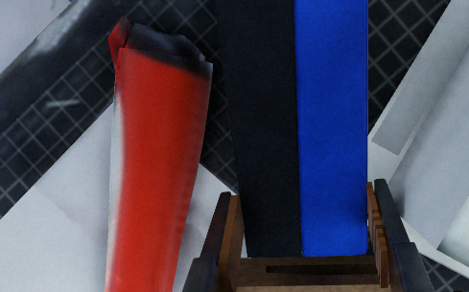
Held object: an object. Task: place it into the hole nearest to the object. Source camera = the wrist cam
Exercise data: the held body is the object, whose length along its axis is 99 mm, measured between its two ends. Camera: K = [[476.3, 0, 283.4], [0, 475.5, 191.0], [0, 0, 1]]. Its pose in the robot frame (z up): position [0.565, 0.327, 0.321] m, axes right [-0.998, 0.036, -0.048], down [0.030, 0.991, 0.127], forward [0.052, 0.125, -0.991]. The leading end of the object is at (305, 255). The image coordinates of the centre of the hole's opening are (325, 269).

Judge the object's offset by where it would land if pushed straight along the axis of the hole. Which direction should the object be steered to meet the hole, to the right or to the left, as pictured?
It should be steered to the right.

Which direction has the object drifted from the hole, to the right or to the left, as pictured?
It has drifted to the left.

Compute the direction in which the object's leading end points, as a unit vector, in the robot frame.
[-0.01, 0.96, -0.28]

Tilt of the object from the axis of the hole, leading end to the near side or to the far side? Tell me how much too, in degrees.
5° to the near side

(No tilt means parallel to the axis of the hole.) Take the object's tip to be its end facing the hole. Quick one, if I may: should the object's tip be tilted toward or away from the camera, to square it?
Away

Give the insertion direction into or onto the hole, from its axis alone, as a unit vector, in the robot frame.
[0.00, 0.93, -0.37]

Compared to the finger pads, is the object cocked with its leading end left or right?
left
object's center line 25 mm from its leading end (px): (303, 197)

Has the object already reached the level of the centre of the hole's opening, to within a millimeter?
no
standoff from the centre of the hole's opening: 7.5 mm
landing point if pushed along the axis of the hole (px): (306, 271)
